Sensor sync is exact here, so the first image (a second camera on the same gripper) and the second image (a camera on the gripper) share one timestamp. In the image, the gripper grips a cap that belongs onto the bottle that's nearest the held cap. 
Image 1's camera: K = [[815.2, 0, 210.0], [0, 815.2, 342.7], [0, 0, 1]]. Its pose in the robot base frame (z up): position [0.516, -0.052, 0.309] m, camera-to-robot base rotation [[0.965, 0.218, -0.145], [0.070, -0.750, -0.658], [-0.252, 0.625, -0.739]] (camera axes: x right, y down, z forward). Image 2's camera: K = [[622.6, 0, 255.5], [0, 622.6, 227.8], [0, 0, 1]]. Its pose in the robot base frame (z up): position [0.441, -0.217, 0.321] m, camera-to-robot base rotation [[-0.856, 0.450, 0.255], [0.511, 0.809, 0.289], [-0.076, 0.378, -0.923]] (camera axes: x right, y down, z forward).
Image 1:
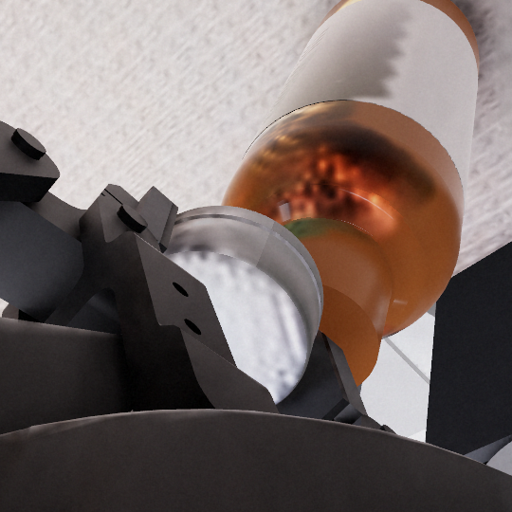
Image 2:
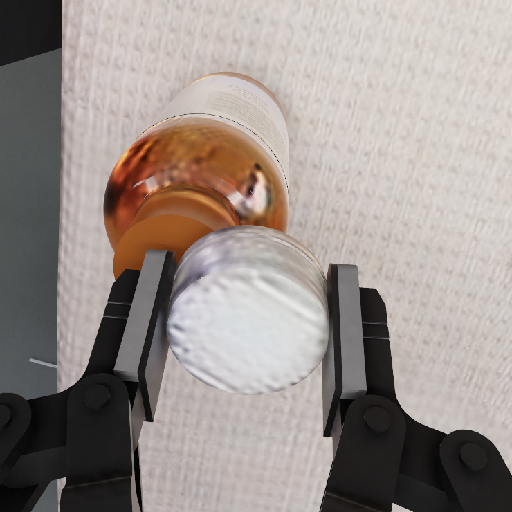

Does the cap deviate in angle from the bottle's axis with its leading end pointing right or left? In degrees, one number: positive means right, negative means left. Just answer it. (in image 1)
-2
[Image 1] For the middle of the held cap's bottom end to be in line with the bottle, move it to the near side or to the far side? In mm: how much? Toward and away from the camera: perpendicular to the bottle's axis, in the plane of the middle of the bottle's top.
far side, 10.4 mm
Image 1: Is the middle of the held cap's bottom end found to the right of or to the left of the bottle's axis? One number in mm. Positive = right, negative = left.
-18.7
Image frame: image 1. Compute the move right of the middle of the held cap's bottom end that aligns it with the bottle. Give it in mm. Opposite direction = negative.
18.7
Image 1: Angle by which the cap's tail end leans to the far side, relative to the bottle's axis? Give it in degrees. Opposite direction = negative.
-7
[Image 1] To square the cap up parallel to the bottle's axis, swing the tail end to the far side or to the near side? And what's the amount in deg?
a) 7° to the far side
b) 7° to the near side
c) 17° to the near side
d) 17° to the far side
a
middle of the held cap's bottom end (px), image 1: (226, 294)
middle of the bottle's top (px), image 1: (301, 342)
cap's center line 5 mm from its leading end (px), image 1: (222, 306)
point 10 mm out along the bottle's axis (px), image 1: (293, 372)
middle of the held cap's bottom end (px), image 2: (250, 291)
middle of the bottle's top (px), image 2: (174, 272)
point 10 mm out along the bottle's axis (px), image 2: (166, 289)
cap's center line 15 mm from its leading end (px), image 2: (245, 326)
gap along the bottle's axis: 5.1 mm
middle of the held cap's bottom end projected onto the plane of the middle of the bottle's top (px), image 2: (251, 282)
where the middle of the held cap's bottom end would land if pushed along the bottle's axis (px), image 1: (232, 280)
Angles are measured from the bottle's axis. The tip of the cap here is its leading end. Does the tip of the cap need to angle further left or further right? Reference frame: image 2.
Further right
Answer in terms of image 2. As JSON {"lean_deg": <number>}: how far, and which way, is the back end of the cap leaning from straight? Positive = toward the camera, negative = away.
{"lean_deg": -7}
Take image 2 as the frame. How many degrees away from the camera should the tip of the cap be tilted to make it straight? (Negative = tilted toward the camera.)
7°
